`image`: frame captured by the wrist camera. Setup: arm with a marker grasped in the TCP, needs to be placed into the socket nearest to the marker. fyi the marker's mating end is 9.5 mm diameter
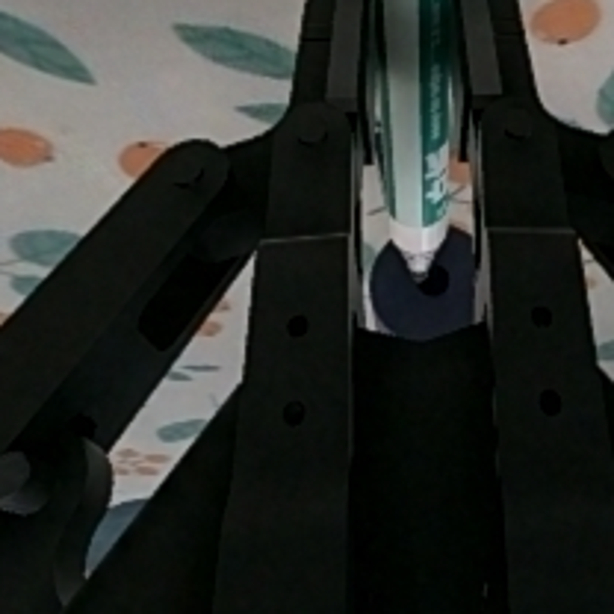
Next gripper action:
Tilt the marker's tail end 4 degrees to the near side, pivoting on its leading end. Move the marker 4.1 mm right. Then slide it straight in.
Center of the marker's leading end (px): (419, 278)
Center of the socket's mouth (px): (433, 279)
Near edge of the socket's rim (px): (434, 296)
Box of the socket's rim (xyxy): [416, 264, 449, 296]
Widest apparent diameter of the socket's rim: 34 px
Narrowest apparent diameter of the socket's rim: 32 px
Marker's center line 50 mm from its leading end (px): (416, 170)
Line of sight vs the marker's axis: 31 degrees
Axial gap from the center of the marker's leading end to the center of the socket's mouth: 1.0 mm
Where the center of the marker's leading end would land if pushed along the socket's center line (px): (419, 279)
